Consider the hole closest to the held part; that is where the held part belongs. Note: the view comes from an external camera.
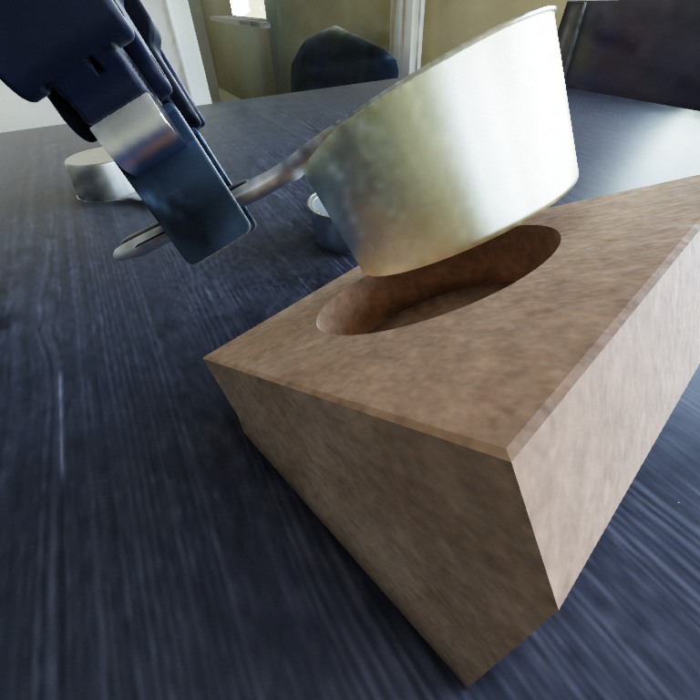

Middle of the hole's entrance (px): (426, 274)
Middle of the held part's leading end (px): (459, 226)
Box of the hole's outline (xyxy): [316, 225, 560, 334]
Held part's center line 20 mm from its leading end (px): (439, 173)
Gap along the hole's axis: 7.9 mm
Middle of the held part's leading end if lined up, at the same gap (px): (418, 253)
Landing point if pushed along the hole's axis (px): (466, 247)
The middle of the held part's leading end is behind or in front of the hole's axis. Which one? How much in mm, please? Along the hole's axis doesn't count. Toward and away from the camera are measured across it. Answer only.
18.2 mm behind
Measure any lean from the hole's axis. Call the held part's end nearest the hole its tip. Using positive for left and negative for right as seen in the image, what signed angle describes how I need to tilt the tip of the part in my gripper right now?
4°
